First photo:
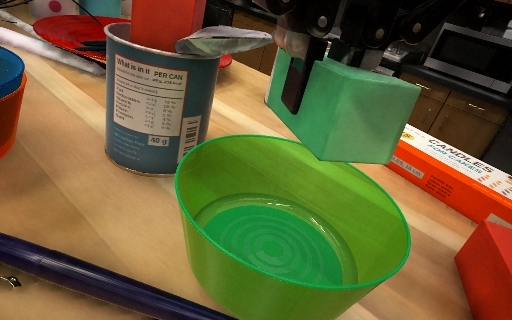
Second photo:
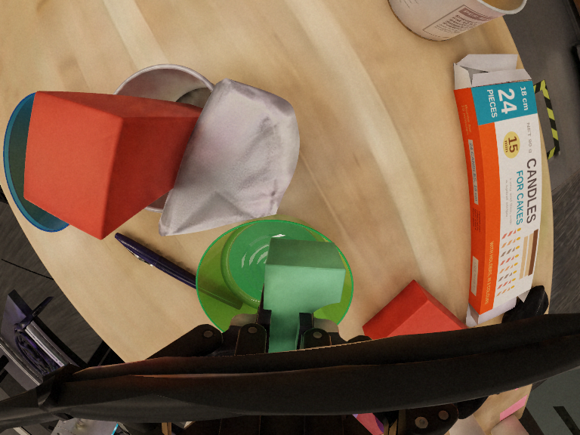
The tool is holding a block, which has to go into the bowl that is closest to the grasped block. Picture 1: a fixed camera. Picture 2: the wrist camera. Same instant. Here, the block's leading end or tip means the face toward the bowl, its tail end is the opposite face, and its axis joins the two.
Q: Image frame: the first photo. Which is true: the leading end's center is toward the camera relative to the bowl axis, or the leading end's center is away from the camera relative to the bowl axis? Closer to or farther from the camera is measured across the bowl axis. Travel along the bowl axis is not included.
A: away
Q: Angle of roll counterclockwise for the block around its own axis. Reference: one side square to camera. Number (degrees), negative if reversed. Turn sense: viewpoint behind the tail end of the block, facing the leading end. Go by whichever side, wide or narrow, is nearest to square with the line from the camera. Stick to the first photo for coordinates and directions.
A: 32
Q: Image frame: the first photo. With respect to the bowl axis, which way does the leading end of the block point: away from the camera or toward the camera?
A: toward
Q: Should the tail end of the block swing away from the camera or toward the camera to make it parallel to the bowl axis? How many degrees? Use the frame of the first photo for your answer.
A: 3° toward
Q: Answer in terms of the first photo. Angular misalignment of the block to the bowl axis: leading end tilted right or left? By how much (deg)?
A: 3° right
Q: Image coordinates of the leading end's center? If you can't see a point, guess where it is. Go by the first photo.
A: (318, 131)
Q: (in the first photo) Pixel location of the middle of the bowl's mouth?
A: (293, 189)
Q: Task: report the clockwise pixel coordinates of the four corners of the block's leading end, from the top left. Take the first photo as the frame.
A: (265, 105), (318, 111), (389, 165), (318, 162)
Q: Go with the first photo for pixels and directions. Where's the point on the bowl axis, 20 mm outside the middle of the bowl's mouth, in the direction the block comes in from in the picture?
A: (305, 156)
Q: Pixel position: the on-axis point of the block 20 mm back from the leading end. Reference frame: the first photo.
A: (329, 95)
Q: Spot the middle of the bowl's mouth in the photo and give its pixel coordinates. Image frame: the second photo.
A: (273, 295)
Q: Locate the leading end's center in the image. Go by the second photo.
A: (297, 294)
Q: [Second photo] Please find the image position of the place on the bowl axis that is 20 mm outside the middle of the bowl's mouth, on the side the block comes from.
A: (272, 312)
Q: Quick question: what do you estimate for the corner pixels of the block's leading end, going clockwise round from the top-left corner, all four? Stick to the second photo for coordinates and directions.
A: (270, 237), (334, 241), (319, 340), (265, 337)
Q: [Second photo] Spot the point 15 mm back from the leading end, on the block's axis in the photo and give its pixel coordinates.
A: (297, 308)
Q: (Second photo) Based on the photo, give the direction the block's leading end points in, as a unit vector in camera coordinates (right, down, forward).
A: [0.00, -0.27, 0.96]
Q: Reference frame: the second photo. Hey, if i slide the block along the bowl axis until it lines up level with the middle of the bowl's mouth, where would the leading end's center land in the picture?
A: (296, 274)
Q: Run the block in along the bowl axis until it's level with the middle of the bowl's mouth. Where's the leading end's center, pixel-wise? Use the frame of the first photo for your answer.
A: (304, 169)
